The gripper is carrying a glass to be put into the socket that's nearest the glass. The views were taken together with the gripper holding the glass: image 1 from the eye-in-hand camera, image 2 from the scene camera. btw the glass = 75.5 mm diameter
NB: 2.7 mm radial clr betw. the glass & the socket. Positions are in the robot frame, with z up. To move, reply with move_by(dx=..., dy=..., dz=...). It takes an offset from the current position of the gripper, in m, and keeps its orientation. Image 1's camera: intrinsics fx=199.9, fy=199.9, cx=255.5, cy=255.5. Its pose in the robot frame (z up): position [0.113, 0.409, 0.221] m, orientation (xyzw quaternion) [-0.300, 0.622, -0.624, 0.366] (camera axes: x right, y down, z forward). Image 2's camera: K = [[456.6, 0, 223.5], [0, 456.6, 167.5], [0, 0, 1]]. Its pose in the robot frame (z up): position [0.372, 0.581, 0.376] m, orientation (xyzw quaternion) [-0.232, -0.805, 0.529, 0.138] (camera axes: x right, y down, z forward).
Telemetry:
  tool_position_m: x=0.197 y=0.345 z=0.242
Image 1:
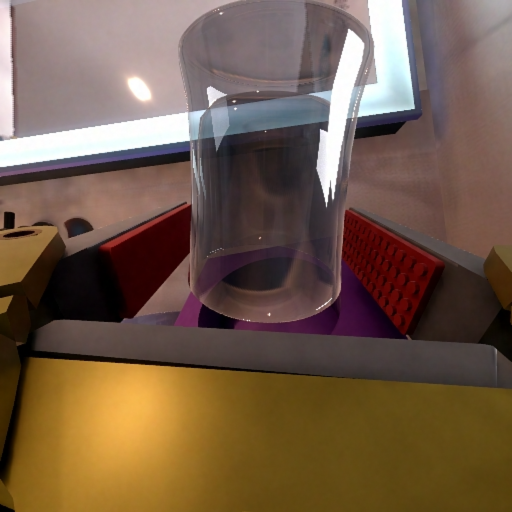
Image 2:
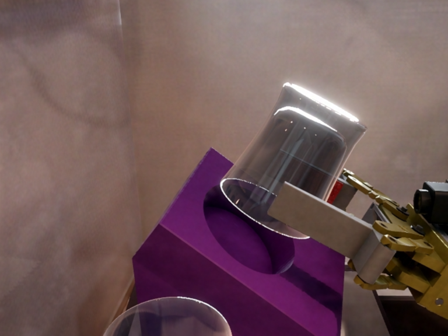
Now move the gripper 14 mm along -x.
move_by(dx=-0.014, dy=0.000, dz=0.000)
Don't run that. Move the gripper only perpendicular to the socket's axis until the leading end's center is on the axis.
move_by(dx=0.003, dy=0.003, dz=-0.001)
